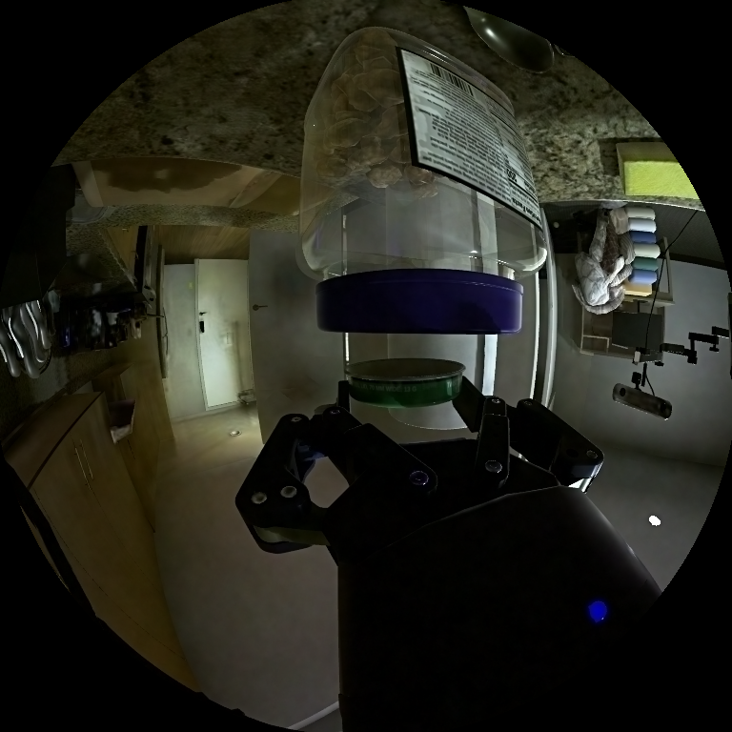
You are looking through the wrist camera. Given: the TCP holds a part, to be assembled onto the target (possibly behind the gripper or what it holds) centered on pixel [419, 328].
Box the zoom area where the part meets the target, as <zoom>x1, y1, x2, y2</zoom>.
<zoom>270, 170, 630, 530</zoom>
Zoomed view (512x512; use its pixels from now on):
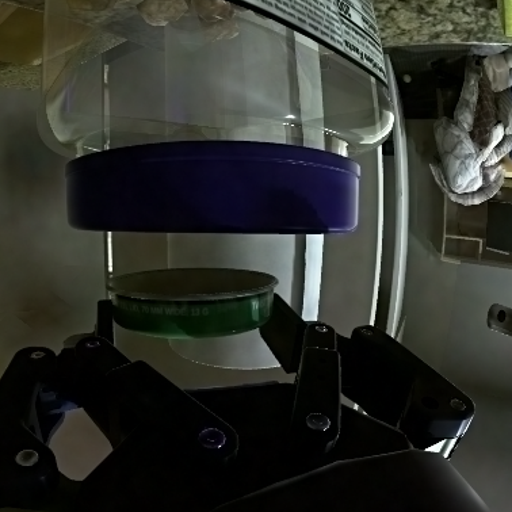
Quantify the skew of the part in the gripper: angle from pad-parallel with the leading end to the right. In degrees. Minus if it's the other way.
-1
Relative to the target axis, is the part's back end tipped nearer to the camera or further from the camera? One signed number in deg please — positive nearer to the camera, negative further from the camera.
1
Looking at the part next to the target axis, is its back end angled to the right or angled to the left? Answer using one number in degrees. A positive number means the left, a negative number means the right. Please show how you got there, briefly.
Leading end at (191, 278)
10 mm back along its center line: (192, 300)
If it were straight, that would be at (191, 300)
The difference has a component of 0.7 px to the right
At about 2.28 px/mm, that's 0.7 / 2.28 = 0.3 mm
Its back end leans asin(0.3 / 10) = 2° that way, so its leading end points to the left
Answer: -2
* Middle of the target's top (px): (212, 225)
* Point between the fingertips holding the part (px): (186, 311)
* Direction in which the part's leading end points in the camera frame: [-0.04, -0.99, -0.15]
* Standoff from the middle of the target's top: 22.9 mm
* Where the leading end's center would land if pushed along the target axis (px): (191, 225)
